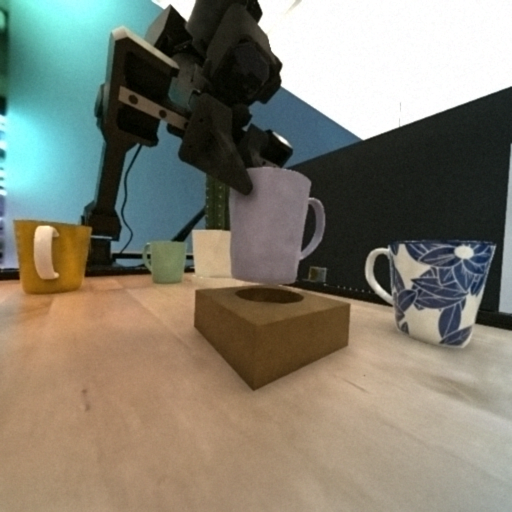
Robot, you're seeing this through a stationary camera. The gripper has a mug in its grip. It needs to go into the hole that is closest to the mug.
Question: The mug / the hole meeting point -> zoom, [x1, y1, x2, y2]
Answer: [180, 160, 350, 330]
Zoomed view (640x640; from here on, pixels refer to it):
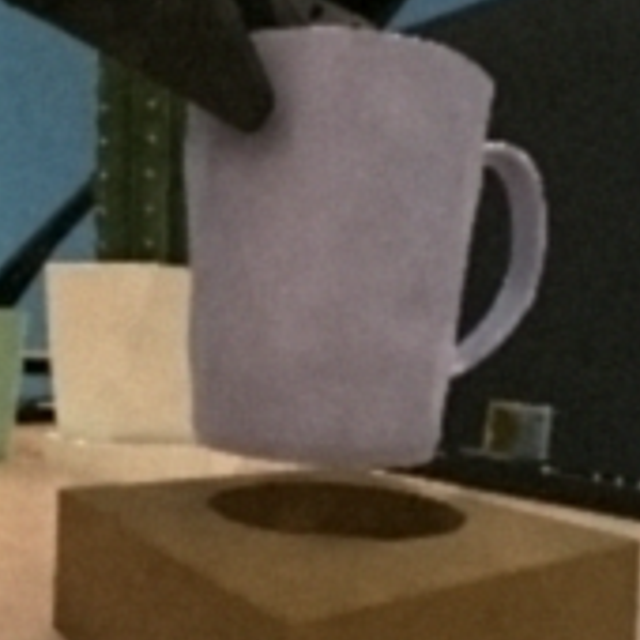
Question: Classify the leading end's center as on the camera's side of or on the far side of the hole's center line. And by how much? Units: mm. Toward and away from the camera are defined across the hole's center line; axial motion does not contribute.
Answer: Unclear from this view: somewhere between 5 mm to the camera's side and 15 mm to the far side. I'd look again from closer, or from another side.
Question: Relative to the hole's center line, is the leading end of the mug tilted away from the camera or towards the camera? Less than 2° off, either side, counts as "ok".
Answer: ok
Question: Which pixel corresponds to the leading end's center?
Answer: (312, 445)
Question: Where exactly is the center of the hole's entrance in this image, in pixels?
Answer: (335, 505)
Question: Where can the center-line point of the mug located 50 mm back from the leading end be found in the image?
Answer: (324, 271)
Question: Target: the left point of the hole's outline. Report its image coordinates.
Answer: (208, 498)
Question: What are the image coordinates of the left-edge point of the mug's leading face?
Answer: (195, 435)
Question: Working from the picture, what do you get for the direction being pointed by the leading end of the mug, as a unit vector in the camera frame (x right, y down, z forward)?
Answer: [-0.07, 1.00, 0.03]
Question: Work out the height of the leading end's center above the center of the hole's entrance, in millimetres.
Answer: 17 mm
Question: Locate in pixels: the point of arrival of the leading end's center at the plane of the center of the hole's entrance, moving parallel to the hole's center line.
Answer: (309, 502)
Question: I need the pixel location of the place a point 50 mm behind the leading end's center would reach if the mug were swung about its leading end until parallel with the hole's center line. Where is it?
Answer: (320, 271)
